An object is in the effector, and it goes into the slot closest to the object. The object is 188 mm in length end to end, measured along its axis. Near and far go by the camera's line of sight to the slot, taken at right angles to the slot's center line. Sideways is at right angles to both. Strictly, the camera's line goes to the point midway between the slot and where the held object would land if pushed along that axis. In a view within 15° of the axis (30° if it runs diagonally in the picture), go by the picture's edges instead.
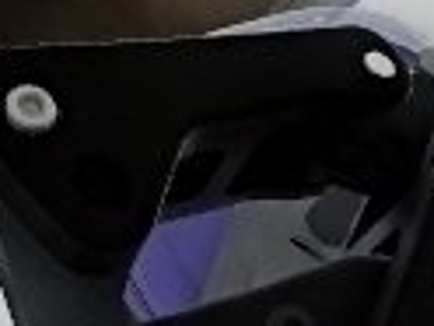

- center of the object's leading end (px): [324, 241]
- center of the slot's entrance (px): [320, 258]
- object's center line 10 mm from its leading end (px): [339, 227]
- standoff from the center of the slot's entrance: 3 mm
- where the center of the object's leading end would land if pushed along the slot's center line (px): [318, 248]
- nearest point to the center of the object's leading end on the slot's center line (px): [327, 251]
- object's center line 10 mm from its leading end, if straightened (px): [345, 221]

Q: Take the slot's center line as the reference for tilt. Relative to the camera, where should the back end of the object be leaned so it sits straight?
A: Away from the camera

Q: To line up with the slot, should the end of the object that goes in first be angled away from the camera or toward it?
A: toward

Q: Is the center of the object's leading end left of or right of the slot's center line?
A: left

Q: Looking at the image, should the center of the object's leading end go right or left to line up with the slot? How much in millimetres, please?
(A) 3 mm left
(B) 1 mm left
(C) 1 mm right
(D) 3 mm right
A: D
